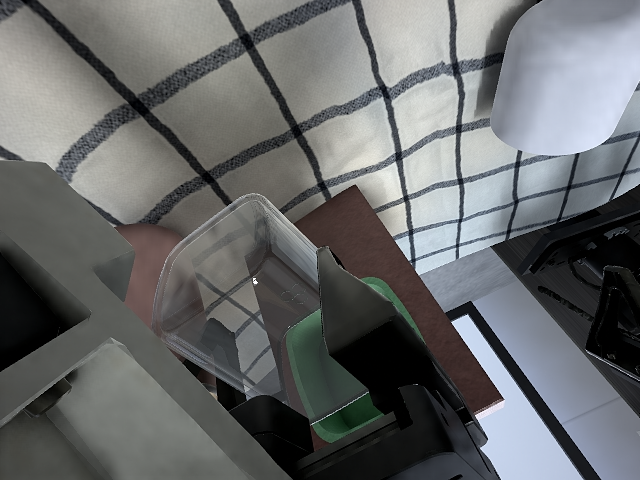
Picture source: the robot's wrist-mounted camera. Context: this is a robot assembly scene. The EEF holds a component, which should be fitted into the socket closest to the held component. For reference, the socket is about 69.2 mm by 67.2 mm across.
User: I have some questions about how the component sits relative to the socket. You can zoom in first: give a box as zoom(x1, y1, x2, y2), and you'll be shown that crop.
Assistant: zoom(110, 100, 490, 480)
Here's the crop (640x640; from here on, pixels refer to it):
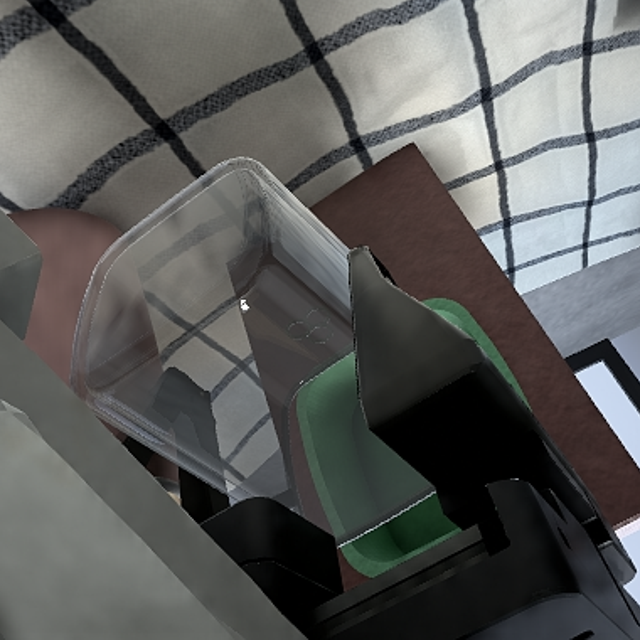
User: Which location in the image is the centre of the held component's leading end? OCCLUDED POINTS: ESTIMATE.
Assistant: (368, 422)
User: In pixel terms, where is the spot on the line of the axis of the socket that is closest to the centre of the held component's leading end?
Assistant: (397, 419)
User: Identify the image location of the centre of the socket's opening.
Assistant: (407, 425)
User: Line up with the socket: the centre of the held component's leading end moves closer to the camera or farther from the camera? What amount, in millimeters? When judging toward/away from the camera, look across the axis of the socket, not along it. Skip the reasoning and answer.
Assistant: 8.9 mm closer
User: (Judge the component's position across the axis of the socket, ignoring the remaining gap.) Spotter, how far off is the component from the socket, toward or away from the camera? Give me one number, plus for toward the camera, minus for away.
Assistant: -8.9 mm
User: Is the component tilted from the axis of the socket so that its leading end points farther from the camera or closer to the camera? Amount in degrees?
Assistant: 13° closer
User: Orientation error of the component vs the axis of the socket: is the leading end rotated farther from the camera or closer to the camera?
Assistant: closer
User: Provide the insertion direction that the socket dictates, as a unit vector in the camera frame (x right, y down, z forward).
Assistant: [0.43, 0.45, 0.78]
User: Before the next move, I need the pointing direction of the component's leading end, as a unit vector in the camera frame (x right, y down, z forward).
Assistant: [0.54, 0.61, 0.59]
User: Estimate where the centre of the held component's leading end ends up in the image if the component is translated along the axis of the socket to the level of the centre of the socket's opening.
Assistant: (380, 427)
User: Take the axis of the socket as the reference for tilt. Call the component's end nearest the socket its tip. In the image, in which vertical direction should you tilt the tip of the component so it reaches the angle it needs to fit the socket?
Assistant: Up
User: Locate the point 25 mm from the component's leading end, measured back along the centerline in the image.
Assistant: (325, 388)
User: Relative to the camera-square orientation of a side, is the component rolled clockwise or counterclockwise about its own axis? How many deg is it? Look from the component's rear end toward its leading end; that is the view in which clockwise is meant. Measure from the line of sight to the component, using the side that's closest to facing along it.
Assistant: 29° clockwise
